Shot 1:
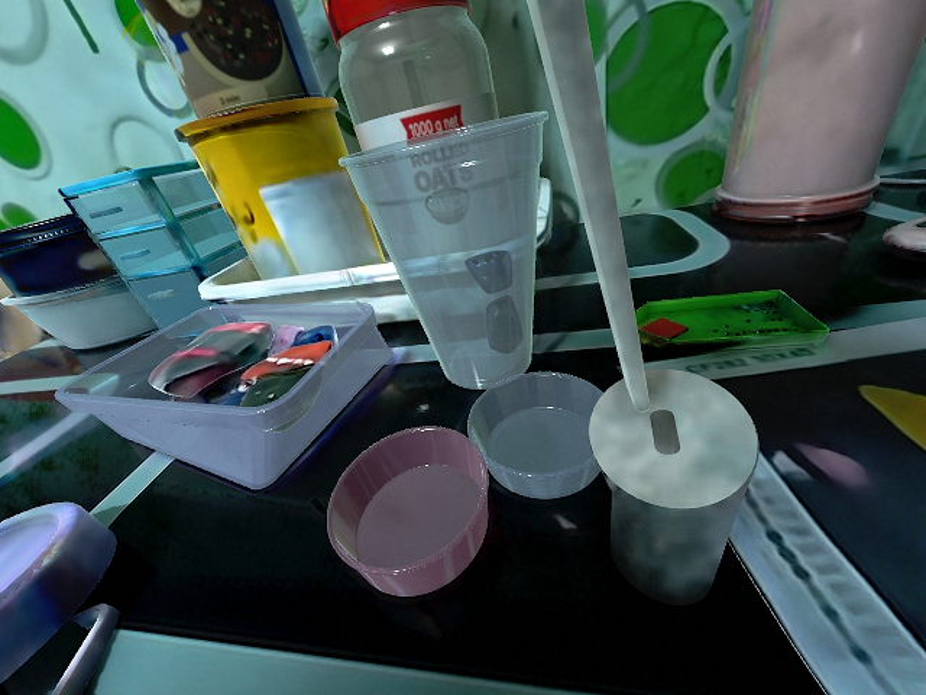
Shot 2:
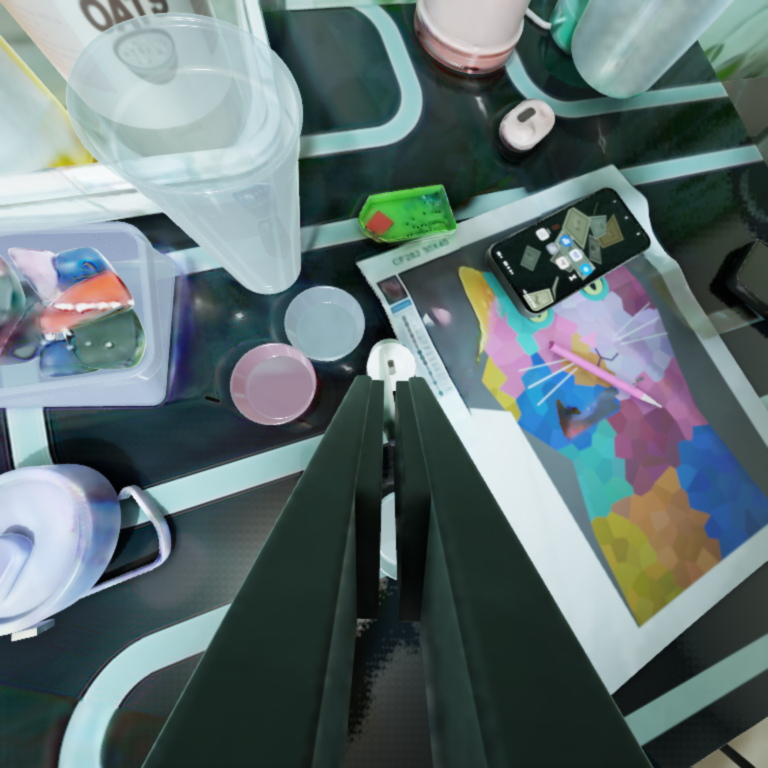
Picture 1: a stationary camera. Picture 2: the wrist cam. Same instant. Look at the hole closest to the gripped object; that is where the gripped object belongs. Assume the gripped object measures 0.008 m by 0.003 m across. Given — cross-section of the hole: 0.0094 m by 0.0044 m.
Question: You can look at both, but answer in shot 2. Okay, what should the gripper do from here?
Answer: Tilt the gripped object's tail end 3° toward the top of the picture, pivoting on its leading end. Twist it 12° clockwise, as seen from its tail end. Move the gripped object 0.0051 m right and 0.0074 m toward the bottom of the picture. Then push it straight in.

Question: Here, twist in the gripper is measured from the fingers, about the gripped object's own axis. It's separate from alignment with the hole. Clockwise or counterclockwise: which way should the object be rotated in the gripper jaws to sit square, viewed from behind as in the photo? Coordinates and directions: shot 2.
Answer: Clockwise
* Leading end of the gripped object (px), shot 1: (637, 395)
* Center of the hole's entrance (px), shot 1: (664, 431)
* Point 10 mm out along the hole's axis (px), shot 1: (662, 409)
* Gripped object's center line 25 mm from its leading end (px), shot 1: (624, 333)
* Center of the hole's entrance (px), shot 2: (391, 367)
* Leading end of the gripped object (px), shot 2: (382, 355)
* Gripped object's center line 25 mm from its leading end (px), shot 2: (383, 363)
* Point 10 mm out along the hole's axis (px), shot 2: (392, 370)
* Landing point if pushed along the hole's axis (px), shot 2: (382, 355)
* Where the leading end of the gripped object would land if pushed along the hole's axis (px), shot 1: (638, 396)

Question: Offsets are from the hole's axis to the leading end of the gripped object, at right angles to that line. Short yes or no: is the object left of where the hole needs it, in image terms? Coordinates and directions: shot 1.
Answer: Yes

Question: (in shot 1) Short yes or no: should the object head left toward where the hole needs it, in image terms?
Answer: No

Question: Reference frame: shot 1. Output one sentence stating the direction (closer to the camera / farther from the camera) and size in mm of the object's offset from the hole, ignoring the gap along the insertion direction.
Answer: The object is 8.2 mm farther from the camera.

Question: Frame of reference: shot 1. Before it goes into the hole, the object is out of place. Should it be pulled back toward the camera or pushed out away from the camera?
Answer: Pulled back
